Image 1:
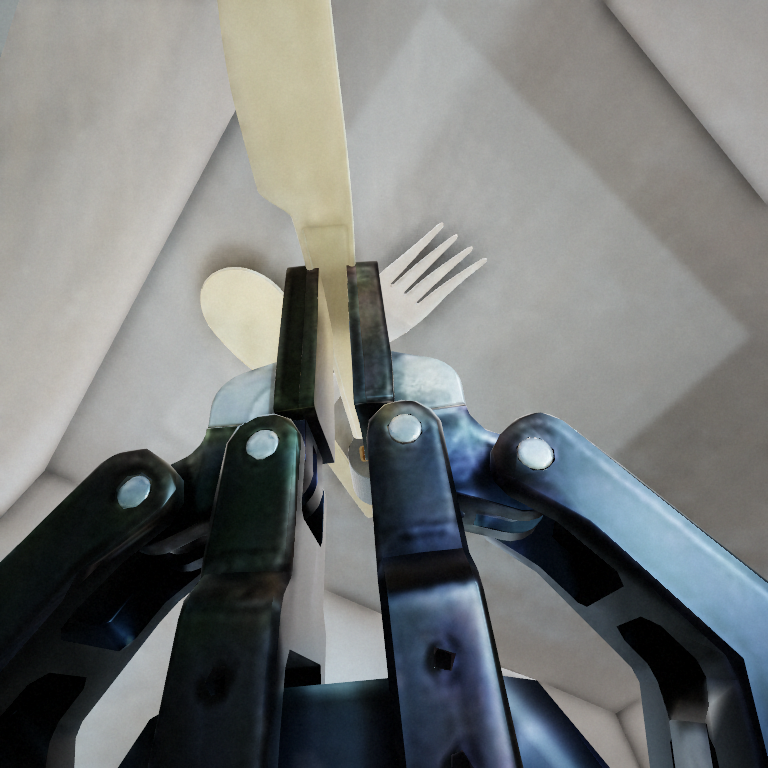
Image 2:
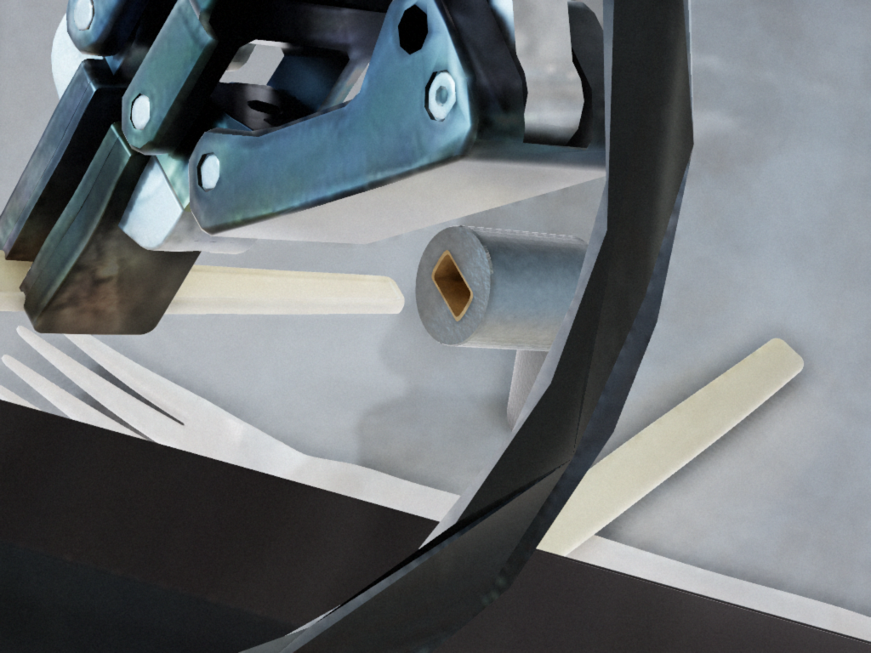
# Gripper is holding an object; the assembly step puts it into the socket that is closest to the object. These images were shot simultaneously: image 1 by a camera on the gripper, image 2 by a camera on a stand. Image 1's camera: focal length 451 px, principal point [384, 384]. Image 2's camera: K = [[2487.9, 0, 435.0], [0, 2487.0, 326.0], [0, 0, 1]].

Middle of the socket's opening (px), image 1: [375, 452]
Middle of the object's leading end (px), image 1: [363, 435]
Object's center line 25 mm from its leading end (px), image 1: [356, 395]
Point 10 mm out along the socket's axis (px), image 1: [375, 439]
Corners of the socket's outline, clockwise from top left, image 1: [361, 446], [389, 444], [390, 458], [361, 460]
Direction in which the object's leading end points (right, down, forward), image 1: [0.05, 0.57, 0.82]
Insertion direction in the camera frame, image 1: [0.01, 0.58, 0.81]
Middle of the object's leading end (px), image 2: [397, 295]
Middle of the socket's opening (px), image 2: [452, 285]
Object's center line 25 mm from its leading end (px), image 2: [278, 289]
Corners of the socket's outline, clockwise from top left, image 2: [447, 252], [472, 296], [456, 319], [431, 275]
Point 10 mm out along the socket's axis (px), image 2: [406, 282]
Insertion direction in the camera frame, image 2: [0.78, 0.05, 0.62]
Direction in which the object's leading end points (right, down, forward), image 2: [0.76, 0.03, 0.65]
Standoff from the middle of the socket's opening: 14.4 mm
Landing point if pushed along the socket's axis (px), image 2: [463, 299]
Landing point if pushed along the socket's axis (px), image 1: [365, 454]

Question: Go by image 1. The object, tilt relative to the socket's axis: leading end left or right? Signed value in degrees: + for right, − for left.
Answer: 2

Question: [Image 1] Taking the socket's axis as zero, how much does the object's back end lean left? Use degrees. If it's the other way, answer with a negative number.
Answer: 2

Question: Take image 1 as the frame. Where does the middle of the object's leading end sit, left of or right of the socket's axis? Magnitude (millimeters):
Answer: 4.0 mm left

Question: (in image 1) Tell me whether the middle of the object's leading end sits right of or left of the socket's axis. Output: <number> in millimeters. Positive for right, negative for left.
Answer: -4.0

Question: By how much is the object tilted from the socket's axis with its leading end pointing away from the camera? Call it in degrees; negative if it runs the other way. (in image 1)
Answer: 0

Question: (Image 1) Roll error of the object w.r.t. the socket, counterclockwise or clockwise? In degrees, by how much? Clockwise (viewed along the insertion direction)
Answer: 0 deg

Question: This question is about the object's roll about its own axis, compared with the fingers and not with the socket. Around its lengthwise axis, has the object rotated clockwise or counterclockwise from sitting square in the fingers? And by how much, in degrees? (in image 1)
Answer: 0 deg

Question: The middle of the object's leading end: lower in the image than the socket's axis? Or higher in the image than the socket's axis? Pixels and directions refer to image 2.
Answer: Lower

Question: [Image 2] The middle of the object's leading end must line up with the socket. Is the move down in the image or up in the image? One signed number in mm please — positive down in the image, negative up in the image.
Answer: -2.3
